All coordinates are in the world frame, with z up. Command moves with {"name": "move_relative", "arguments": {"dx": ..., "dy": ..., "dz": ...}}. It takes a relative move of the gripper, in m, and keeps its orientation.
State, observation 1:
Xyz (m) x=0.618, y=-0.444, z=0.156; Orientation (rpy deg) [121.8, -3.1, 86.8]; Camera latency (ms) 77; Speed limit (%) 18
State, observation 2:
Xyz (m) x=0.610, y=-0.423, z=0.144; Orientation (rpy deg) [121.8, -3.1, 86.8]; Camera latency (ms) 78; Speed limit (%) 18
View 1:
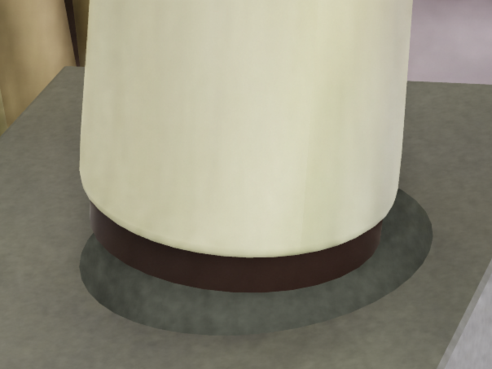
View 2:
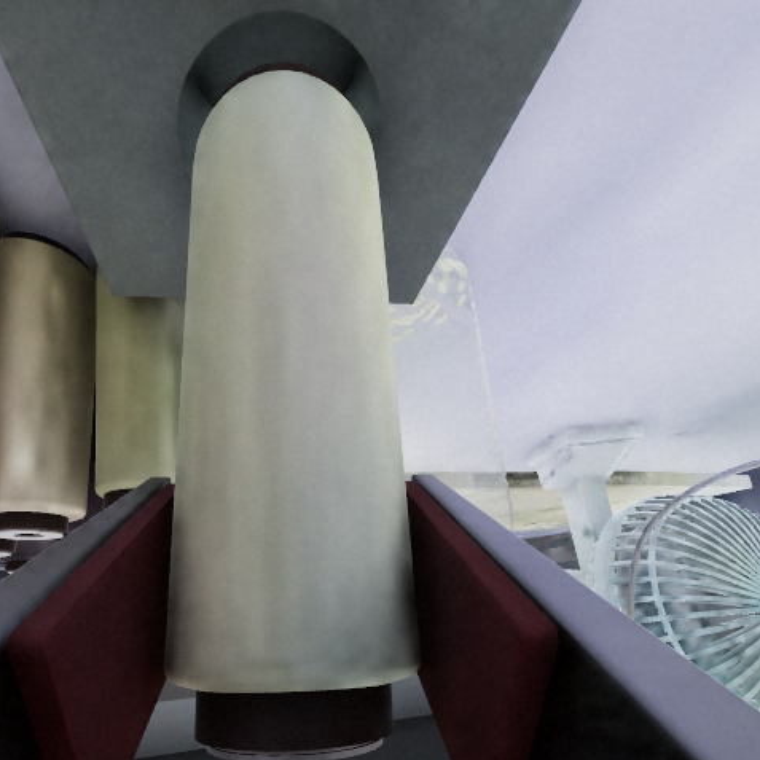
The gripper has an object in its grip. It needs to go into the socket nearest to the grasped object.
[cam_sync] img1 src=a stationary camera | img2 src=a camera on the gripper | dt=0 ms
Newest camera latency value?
78 ms
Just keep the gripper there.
{"name": "move_relative", "arguments": {"dx": 0.000, "dy": 0.000, "dz": 0.000}}
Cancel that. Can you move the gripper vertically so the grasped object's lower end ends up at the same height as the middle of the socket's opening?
{"name": "move_relative", "arguments": {"dx": 0.000, "dy": 0.000, "dz": -0.004}}
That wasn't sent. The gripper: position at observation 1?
x=0.618, y=-0.444, z=0.156
